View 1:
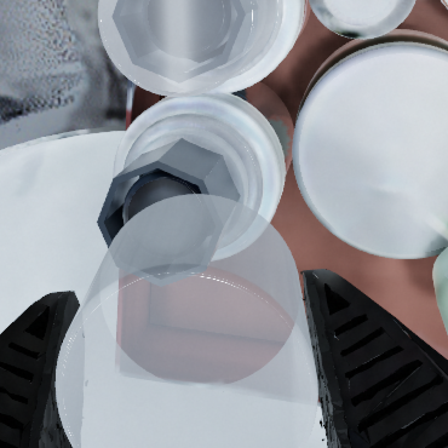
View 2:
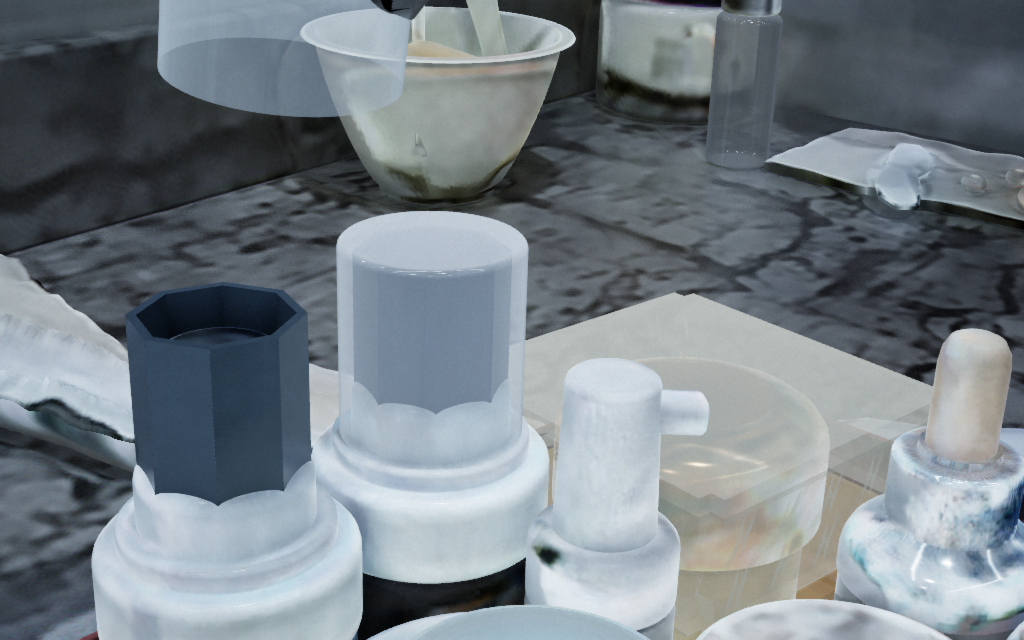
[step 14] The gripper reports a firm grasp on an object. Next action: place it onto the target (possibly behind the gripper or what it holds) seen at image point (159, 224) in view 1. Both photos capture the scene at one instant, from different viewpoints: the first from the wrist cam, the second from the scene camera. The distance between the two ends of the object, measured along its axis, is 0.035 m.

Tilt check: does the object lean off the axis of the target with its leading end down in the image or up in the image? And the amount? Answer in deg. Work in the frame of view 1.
down, 1°
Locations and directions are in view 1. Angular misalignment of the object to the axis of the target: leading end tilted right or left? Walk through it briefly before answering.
Leading end at (198, 291)
30 mm back along its center line: (187, 375)
If it were straight, that would be at (155, 376)
The difference has a component of 31.6 px right
At about 7.95 px/mm, that's 31.6 / 7.95 = 4.0 mm
Its back end leans asin(4.0 / 30) = 8° that way, so its leading end points left
=> left
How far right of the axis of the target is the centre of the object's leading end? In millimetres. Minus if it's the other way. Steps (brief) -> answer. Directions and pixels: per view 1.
Leading end at (198, 291), target at (159, 224)
Gap along the axis ≈ 37.4 mm
Pushed straight on, it lands at (233, 225)
Its miss has a component of 74.2 px right
Scale that way ≈ 4.99 px/mm
Offset = 74.2 / 4.99 = 14.9 mm
=> +14.9
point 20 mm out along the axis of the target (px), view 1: (134, 255)
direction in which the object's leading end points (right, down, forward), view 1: [0.09, -0.13, 0.99]
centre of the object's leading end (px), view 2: (282, 74)
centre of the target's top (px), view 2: (216, 313)
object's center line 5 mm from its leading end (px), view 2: (284, 37)
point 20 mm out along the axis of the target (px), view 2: (209, 181)
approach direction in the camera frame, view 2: [-0.03, 0.92, 0.38]
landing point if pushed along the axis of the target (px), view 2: (290, 340)
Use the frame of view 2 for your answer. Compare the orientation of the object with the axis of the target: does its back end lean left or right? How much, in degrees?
right, 5°
